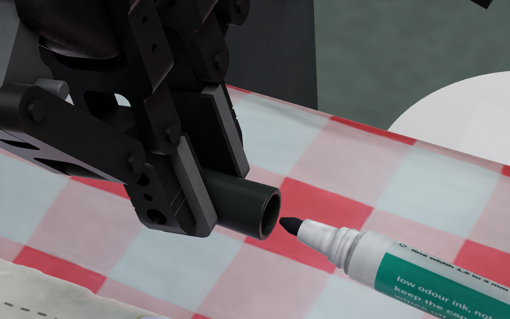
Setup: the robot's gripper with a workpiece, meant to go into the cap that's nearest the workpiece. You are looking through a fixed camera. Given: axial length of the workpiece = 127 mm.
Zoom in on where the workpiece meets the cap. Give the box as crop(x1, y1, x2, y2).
crop(230, 140, 370, 280)
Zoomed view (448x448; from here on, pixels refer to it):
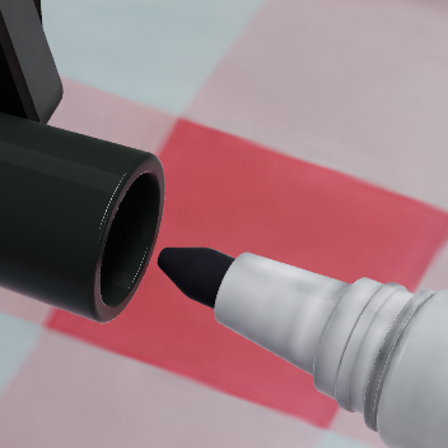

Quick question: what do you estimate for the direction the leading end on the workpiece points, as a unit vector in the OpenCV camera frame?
[-0.87, -0.36, 0.34]

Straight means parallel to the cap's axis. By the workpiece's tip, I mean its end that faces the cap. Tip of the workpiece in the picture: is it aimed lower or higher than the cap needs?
higher

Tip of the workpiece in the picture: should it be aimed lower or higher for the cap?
lower

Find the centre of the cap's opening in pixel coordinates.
[129, 239]

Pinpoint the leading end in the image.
[160, 256]

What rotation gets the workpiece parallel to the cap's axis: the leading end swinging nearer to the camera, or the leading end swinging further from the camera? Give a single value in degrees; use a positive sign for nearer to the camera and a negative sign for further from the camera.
1

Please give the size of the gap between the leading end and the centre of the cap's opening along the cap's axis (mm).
1.8 mm

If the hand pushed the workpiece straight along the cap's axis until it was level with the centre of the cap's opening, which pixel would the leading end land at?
[142, 250]

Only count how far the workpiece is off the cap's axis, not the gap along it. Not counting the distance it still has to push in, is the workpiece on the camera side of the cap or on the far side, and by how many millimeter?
On the far side, 4.8 mm.

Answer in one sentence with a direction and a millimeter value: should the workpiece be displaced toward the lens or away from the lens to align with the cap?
It should be displaced 4.8 mm toward the lens.
